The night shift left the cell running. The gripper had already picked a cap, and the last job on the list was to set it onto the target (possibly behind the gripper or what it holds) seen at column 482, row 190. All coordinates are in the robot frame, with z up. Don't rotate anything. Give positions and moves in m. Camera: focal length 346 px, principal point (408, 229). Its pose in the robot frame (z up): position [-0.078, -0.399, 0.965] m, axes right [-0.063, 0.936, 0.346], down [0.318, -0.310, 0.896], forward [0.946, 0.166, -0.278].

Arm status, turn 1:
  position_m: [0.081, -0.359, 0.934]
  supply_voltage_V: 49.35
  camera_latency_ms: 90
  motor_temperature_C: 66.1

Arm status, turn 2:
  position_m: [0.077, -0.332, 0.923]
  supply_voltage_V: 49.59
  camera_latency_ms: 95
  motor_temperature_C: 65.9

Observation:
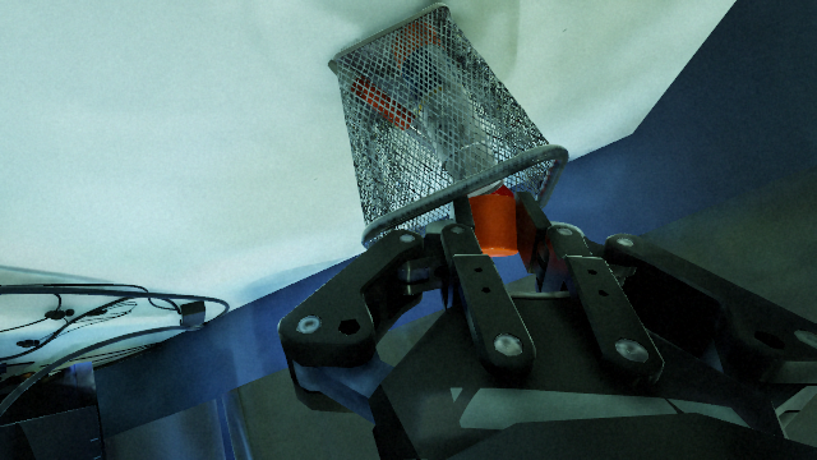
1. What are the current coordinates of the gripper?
[0.077, -0.332, 0.923]
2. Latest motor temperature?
65.9 C
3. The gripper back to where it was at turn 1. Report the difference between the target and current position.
[0.004, -0.027, 0.011]
